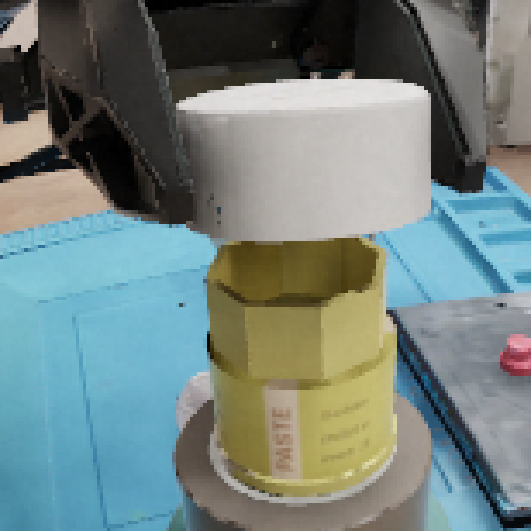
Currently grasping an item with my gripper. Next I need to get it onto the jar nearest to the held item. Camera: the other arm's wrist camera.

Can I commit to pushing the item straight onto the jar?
No. Tilt the item's top 12° to the near side, pivoting on its bottom. Shift the item 1.8 mm left and 13.7 mm to the far side. Then push it straight on.
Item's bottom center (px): (307, 209)
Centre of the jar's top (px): (297, 262)
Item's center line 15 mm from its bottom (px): (302, 108)
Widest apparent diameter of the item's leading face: 246 px
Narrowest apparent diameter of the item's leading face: 55 px
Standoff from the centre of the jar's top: 16.2 mm
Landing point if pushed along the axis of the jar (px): (310, 304)
